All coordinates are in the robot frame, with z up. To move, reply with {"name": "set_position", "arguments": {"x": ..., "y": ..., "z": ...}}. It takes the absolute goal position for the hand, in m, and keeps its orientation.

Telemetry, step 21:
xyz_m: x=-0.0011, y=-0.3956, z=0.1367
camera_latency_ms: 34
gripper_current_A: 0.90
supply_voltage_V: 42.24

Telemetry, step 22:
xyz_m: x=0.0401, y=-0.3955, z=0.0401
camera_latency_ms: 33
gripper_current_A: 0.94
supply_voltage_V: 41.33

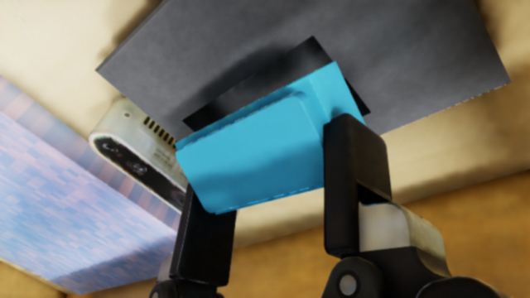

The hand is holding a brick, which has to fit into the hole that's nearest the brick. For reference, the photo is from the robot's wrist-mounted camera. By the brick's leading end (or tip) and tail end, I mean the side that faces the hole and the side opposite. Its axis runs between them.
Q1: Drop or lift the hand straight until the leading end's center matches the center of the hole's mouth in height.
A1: {"name": "set_position", "arguments": {"x": 0.0401, "y": -0.3955, "z": 0.0278}}
